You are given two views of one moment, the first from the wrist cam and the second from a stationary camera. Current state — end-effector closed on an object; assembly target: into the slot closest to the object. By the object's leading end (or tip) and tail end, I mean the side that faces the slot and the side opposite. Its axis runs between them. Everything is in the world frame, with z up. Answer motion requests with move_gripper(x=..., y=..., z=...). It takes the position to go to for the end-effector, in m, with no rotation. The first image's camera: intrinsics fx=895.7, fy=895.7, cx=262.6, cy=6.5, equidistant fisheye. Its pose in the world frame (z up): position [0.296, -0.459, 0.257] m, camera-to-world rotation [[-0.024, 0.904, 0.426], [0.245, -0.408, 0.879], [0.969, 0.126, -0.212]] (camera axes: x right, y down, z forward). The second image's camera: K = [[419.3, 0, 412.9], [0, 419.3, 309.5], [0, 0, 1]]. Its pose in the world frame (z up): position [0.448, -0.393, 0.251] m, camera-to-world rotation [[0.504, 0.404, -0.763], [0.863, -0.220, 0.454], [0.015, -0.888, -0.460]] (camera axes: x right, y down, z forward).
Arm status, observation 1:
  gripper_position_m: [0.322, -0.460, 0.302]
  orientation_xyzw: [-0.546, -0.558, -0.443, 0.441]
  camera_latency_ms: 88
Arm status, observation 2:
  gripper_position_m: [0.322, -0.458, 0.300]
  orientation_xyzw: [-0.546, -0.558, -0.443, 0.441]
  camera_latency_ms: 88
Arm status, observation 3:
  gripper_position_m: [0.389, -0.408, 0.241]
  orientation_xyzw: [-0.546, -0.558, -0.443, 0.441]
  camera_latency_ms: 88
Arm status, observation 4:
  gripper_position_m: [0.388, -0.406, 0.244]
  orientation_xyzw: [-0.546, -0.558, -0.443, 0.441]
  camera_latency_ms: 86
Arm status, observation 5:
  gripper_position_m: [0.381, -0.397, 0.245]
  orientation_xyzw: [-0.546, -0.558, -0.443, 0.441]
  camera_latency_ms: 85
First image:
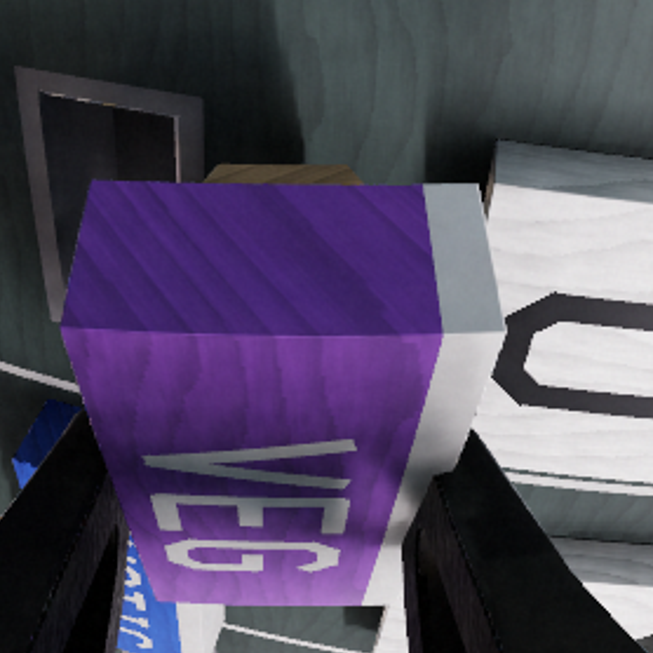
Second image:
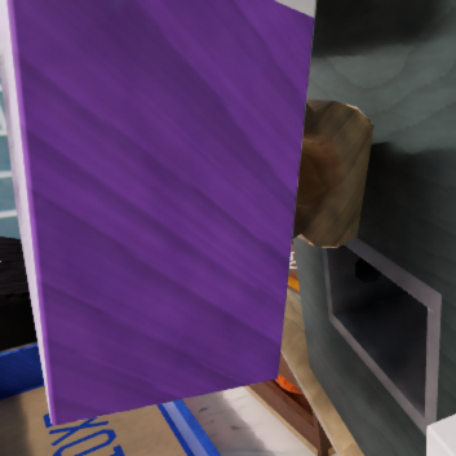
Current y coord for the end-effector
-0.397

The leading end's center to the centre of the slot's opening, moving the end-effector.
move_gripper(x=0.388, y=-0.389, z=0.218)
